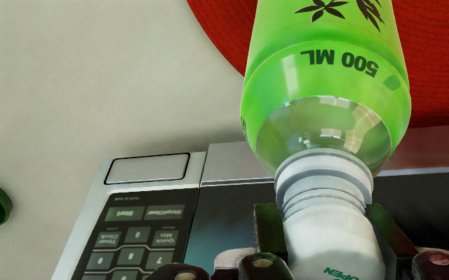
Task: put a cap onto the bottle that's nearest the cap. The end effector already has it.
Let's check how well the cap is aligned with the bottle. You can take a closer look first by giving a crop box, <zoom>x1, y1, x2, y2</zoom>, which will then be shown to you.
<zoom>240, 120, 400, 280</zoom>
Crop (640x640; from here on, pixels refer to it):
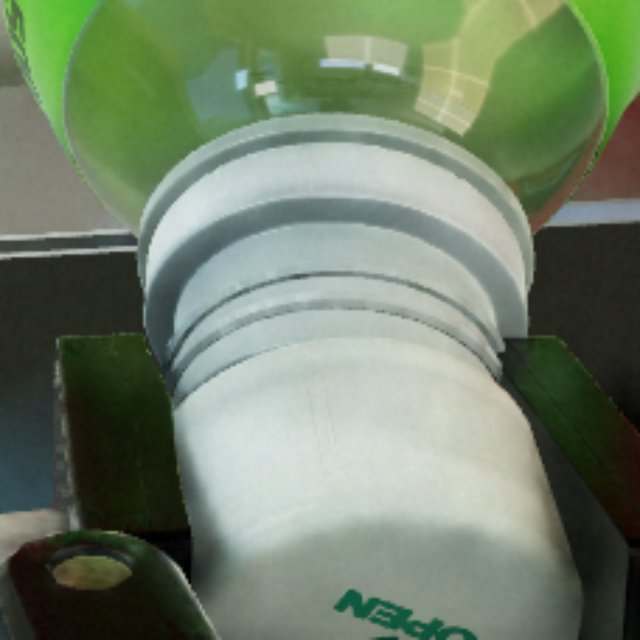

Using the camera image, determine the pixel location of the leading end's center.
[333, 478]

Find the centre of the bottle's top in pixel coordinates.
[333, 450]

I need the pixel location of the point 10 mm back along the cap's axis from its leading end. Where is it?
[355, 579]

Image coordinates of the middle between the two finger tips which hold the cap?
[302, 451]

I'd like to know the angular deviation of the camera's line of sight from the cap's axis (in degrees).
46

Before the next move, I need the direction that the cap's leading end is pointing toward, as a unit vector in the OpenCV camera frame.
[0.00, -0.57, 0.82]

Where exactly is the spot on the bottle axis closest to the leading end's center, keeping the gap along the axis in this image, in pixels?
[333, 494]

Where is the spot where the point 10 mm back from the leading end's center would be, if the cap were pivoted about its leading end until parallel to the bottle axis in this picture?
[334, 591]

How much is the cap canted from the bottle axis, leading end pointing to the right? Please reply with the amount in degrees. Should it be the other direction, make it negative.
-9

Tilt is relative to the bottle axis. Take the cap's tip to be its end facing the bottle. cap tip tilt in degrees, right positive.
-9

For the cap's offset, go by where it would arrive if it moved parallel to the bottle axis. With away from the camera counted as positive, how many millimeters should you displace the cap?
2 mm

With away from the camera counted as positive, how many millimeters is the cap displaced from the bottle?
-2 mm

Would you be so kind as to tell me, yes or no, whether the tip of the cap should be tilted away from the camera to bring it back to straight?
No

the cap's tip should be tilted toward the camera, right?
yes

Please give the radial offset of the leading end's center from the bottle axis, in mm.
2
